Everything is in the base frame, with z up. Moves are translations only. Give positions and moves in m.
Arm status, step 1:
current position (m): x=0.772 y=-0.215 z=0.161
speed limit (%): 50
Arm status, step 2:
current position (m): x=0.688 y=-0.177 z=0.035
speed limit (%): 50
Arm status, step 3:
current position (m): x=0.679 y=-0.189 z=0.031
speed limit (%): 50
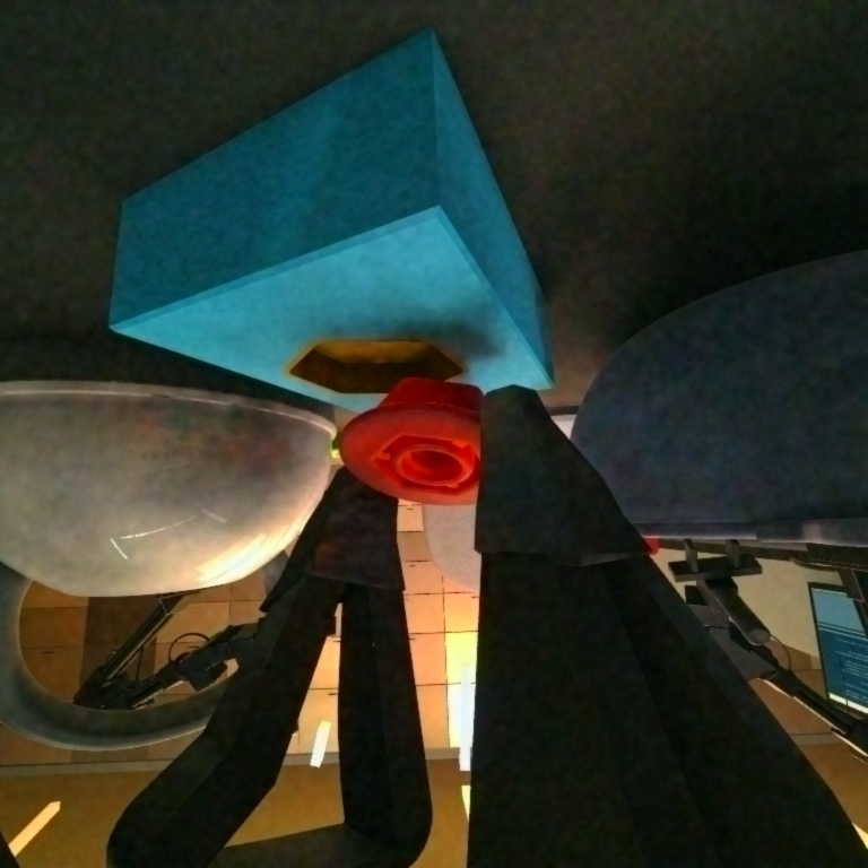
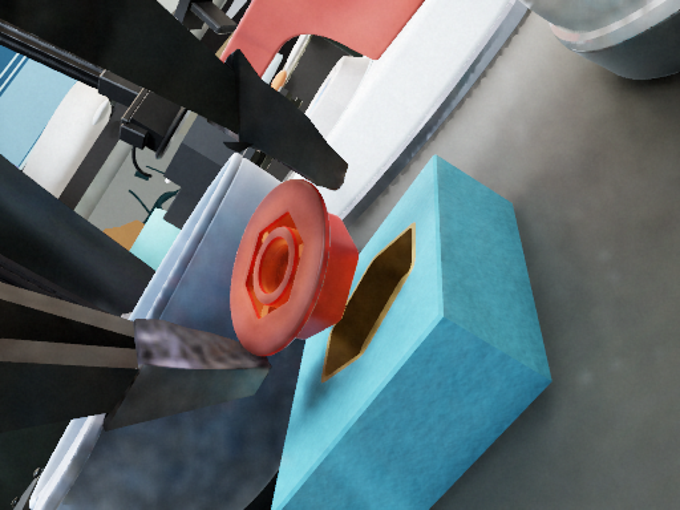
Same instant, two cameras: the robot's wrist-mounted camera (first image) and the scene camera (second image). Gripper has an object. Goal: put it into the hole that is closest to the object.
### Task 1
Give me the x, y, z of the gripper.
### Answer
x=0.679 y=-0.189 z=0.031
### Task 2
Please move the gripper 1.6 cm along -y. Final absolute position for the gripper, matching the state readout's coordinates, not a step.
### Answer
x=0.679 y=-0.205 z=0.031
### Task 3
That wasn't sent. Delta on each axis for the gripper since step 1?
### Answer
x=-0.093 y=0.026 z=-0.130
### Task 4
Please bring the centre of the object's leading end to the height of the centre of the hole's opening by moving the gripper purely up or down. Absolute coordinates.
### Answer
x=0.679 y=-0.189 z=0.023
